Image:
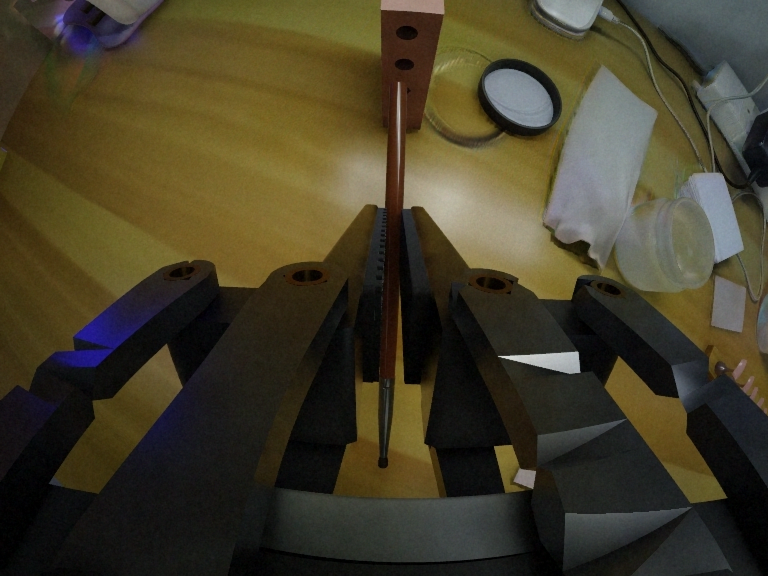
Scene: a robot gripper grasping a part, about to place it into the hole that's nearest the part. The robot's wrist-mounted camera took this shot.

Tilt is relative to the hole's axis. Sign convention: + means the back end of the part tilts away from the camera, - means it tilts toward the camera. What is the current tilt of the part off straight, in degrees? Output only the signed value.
+8
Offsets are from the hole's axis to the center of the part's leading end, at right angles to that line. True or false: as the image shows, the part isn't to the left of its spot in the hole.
False
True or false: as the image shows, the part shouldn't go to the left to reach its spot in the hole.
True
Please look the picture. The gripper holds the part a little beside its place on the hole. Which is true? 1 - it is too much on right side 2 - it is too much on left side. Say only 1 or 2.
2
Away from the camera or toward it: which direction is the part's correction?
Away from the camera.
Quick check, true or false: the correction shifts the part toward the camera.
False
